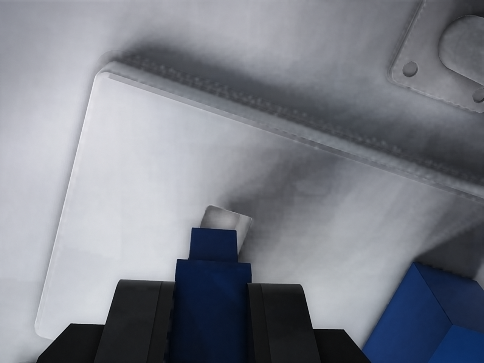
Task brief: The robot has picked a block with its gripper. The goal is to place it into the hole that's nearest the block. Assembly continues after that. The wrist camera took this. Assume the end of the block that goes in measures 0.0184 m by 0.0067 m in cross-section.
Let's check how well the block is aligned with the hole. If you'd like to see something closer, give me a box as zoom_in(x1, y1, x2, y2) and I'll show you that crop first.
zoom_in(90, 133, 320, 363)
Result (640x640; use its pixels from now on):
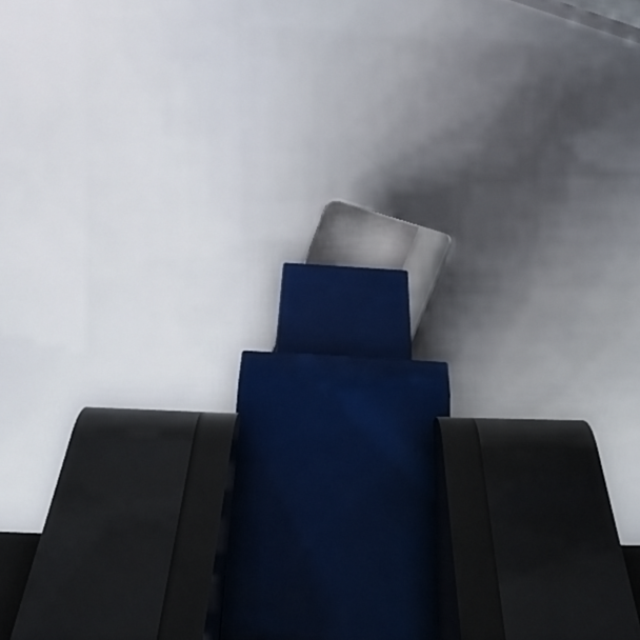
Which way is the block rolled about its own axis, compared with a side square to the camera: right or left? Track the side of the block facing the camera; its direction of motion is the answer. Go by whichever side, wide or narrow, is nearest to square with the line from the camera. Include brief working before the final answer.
Across its leading end, its midline runs from [274, 397] to [392, 404]
Square to the camera, that would run from [274, 399] to [392, 402]
So it's rolled about 3° right
=> Right
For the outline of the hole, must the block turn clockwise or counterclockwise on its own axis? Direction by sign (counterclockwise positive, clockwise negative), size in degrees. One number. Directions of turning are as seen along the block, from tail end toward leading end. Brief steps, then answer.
Across its leading end, its midline runs from [274, 397] to [392, 404]
Matched to the hole, that would run from [276, 387] to [389, 414]
So it's rolled about 13° counterclockwise
=> -13
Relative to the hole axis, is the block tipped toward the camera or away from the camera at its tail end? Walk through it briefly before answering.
If it were straight, the block would be seen about 35° from end-on
It's seen about 40° from end-on
Its tail end leans 40 - 35 = 5° away from the camera, so its leading end points toward the camera
=> Away
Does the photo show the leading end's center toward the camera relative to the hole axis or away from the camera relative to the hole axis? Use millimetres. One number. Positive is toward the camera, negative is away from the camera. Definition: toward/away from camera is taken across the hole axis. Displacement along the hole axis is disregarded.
-0.3
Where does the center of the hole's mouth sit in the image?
[335, 358]
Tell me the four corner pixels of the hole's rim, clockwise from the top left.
[322, 202], [448, 237], [347, 498], [231, 470]
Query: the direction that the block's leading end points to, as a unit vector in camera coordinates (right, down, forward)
[-0.04, -0.49, 0.87]
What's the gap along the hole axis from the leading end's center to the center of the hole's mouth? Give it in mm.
3.9 mm
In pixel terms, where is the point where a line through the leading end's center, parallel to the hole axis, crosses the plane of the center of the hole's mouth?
[335, 362]
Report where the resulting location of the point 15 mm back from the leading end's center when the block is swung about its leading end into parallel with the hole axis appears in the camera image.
[326, 585]
